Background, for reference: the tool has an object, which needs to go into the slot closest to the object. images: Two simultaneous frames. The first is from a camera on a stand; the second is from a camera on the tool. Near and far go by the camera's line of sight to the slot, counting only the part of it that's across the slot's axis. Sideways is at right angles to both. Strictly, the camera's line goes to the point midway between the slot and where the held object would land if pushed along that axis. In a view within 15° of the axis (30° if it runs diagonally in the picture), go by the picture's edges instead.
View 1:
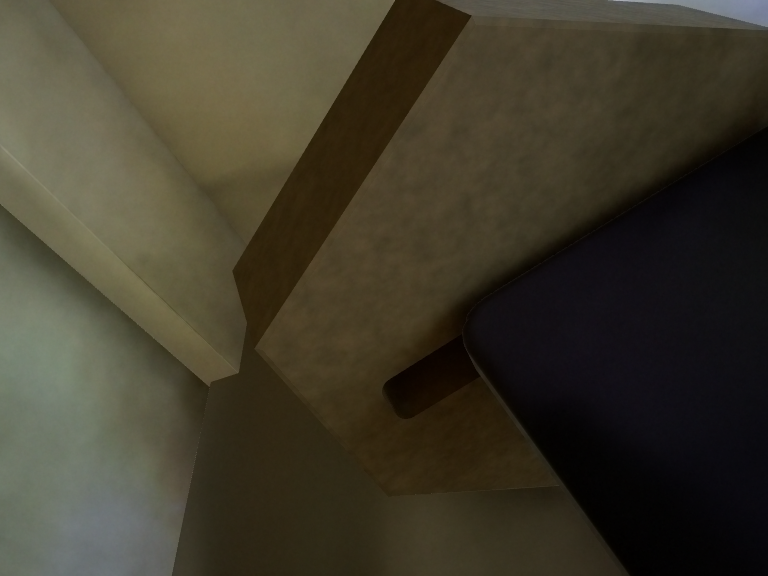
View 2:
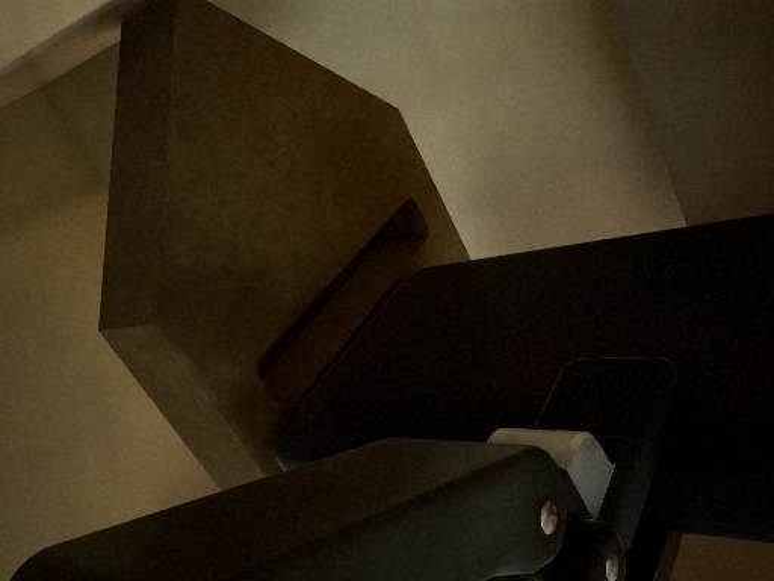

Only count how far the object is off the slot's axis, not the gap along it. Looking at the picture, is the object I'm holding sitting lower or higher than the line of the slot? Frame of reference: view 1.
higher
